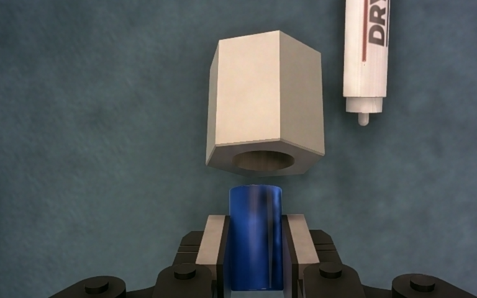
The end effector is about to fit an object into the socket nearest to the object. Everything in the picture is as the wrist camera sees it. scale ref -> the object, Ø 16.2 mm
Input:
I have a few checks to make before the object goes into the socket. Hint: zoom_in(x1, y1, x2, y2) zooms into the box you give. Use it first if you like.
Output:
zoom_in(170, 68, 400, 298)
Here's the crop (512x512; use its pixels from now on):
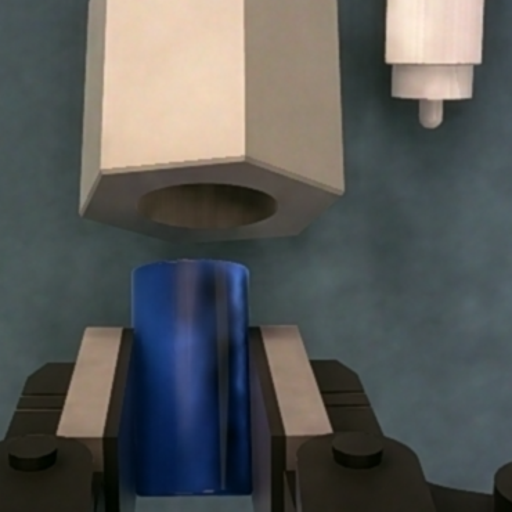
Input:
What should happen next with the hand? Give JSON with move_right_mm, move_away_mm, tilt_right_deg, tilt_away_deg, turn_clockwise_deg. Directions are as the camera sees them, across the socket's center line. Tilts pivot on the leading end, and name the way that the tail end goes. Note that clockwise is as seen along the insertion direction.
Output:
{"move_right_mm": 2.2, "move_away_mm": -9.8, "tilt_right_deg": -2, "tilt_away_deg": -4, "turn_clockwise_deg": 0}
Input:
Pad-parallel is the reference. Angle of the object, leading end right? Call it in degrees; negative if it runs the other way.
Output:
0
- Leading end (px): (189, 270)
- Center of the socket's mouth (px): (206, 207)
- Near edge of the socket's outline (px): (207, 183)
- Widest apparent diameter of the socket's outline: 143 px
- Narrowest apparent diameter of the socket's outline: 45 px
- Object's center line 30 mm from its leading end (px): (194, 494)
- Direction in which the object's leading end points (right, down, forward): [-0.01, -0.96, 0.27]
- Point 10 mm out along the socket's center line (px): (206, 280)
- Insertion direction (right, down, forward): [0.02, -0.94, 0.34]
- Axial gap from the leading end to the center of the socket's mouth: 6 mm
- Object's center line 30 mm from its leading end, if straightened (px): (187, 494)
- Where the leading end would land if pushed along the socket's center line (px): (190, 229)
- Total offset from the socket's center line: 10 mm
